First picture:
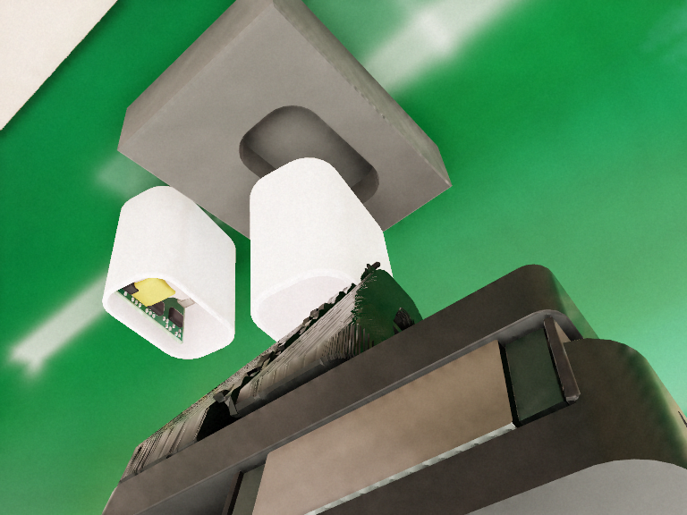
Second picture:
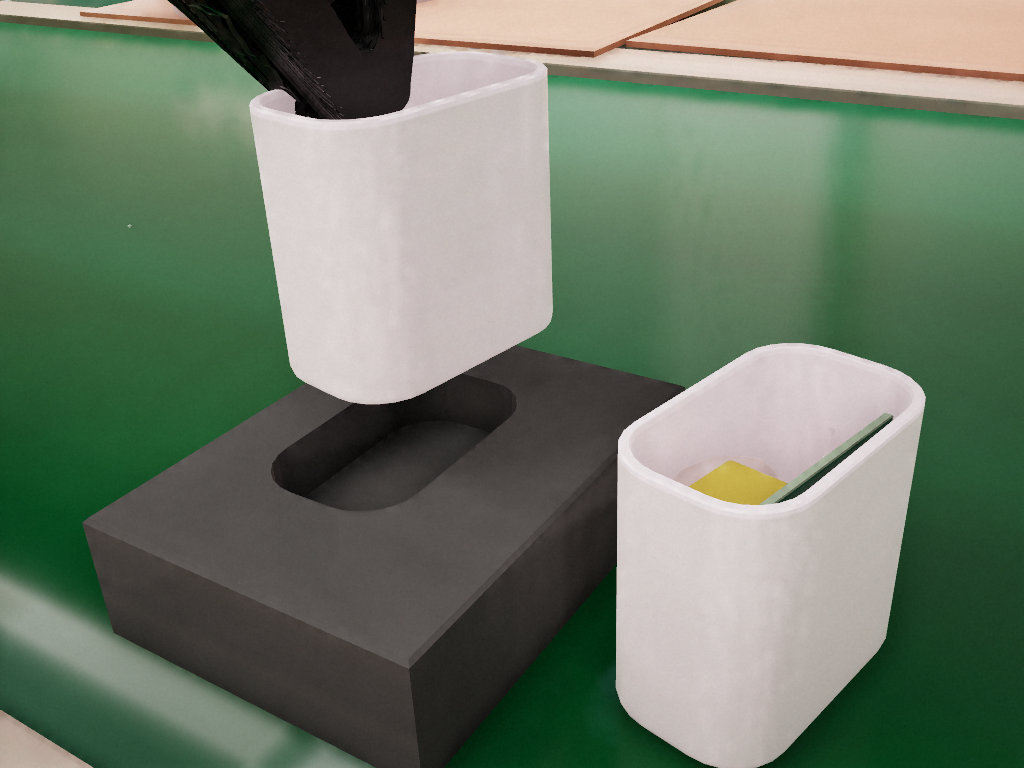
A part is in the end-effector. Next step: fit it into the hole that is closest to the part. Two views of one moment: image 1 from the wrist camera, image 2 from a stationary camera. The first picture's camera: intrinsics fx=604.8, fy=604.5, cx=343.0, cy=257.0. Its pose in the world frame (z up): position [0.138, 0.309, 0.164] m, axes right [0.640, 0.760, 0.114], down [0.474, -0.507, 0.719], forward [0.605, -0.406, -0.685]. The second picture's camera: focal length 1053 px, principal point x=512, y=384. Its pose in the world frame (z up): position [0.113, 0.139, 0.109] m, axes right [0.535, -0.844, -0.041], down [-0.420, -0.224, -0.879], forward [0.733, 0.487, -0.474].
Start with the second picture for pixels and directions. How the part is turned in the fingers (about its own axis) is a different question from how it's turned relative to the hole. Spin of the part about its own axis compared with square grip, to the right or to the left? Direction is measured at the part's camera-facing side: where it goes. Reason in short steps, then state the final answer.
Across its leading end, its midline runs from x=319, y=392 to x=517, y=297
Square in the fingers, that would run from x=334, y=398 to x=503, y=293
So it's rolled about 8° to the left
Answer: left

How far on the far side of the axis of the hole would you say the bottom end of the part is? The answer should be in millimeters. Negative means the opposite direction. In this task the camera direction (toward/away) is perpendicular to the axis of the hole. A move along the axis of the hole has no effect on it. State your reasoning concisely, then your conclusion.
The second picture: leading end at x=426, y=341, hole at x=399, y=432
The first picture: leading end at x=319, y=217, hole at x=311, y=167
Let g be the gap along the axis, d the offset away from the second picture's camera, and s the offset to the right in the second picture
s ≈ 5.9 mm
In the second picture it looks 14.4 mm out along the axis: 0.86 g + 0.51 d - 0.01 s = 14.4
In the first picture it looks 0.4 mm across the axis (right is positive): 0.97 d - 0.24 s = 0.4
Solving: g = 15.7 mm, d = 1.9 mm
Answer: 1.9

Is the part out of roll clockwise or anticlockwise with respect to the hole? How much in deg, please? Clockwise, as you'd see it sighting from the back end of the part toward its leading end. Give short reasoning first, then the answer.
Across its leading end, its midline runs from x=319, y=392 to x=517, y=297
Matched to the hole, that would run from x=337, y=400 to x=500, y=292
So it's rolled about 10° clockwise
Answer: clockwise, 10°
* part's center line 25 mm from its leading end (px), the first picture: x=327, y=280
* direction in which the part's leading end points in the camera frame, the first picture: [-0.11, -0.72, 0.69]
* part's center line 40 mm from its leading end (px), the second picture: x=405, y=96
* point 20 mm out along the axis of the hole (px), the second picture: x=388, y=325
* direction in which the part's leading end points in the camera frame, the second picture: [0.04, 0.88, 0.48]
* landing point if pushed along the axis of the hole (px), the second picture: x=434, y=423
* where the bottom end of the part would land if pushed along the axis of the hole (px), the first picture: x=315, y=183

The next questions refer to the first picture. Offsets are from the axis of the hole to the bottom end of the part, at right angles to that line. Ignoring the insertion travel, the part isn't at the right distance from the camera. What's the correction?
Bring it closer to the camera.
